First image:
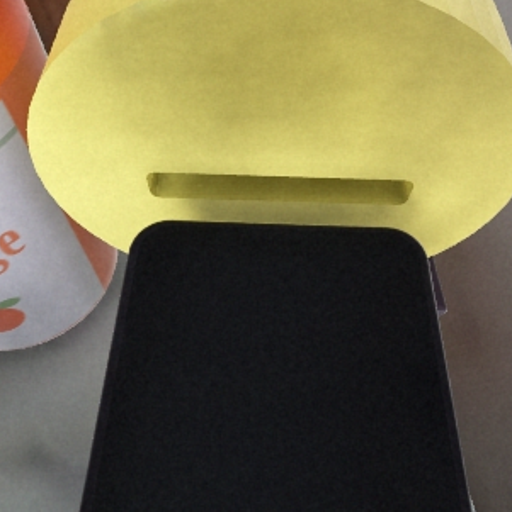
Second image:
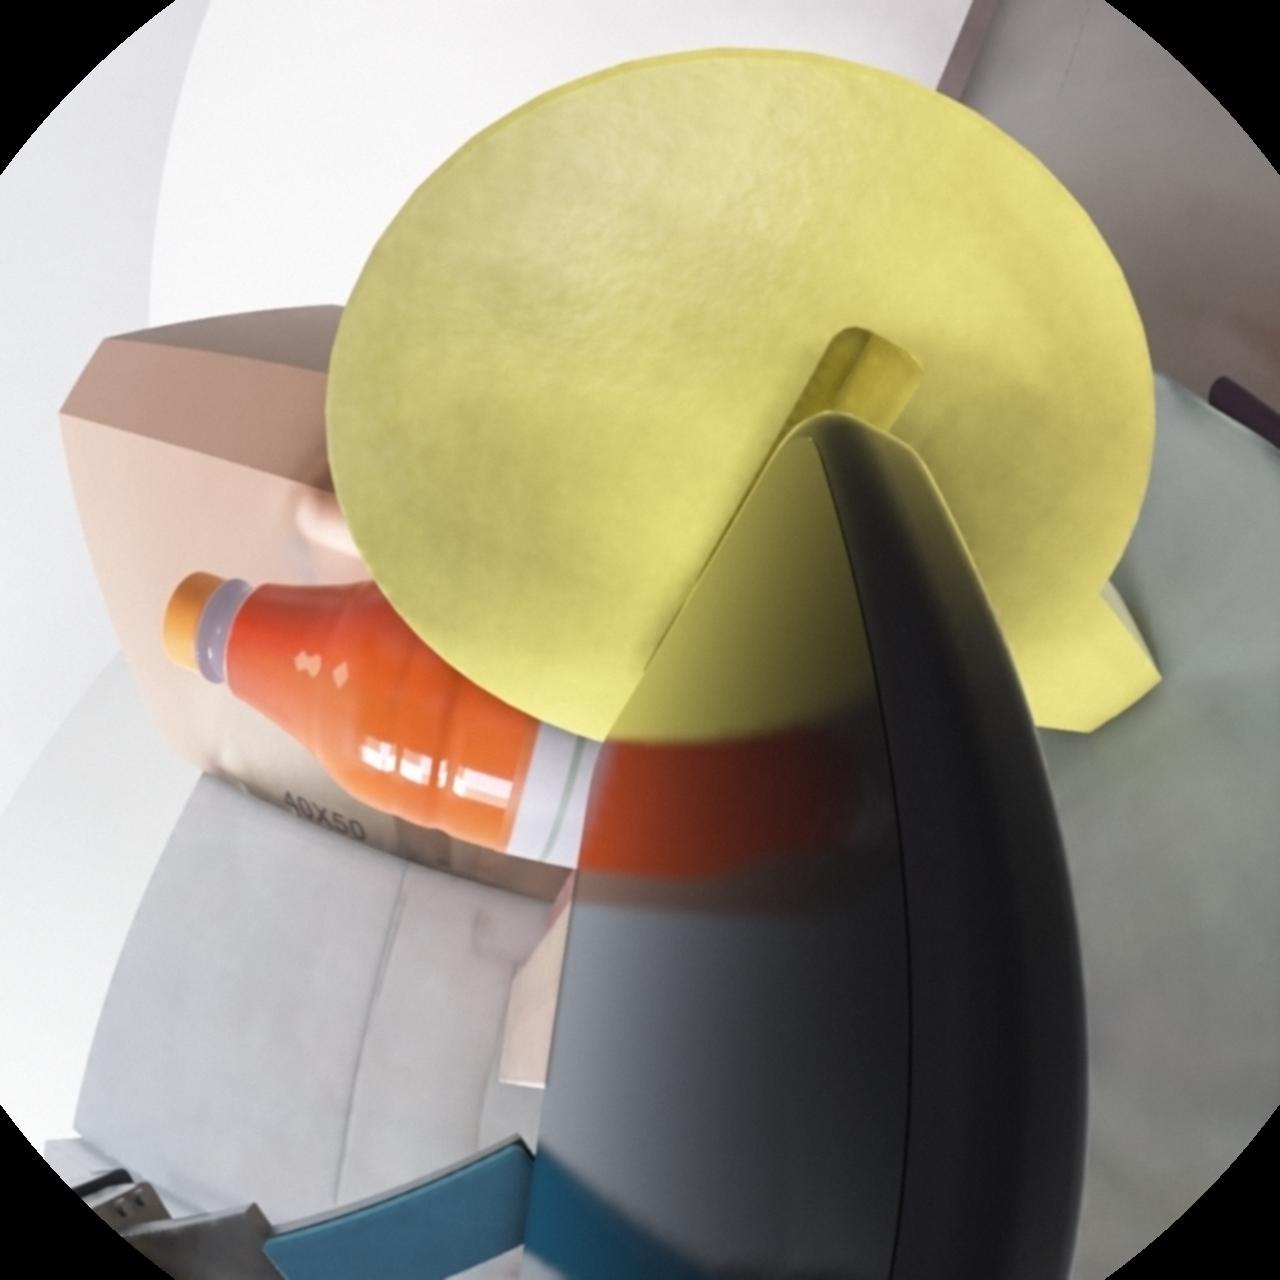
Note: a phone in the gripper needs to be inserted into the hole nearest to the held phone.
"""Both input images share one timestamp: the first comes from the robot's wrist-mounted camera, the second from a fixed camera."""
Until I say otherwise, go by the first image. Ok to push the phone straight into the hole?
No. Move the phone 9 mm farther from the camera. Then push it straight in.
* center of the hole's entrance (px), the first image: (280, 189)
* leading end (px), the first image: (279, 229)
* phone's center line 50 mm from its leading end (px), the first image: (278, 428)
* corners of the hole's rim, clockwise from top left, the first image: (144, 171), (416, 180), (405, 205), (151, 197)
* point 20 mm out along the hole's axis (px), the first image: (280, 247)
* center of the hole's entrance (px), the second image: (754, 556)
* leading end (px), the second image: (701, 636)
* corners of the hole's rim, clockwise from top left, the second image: (843, 316), (932, 365), (698, 694), (638, 678)
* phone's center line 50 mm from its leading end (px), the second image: (674, 1048)
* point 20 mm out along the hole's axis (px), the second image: (761, 655)
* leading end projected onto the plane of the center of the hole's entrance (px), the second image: (703, 542)
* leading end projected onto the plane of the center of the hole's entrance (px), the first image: (280, 172)
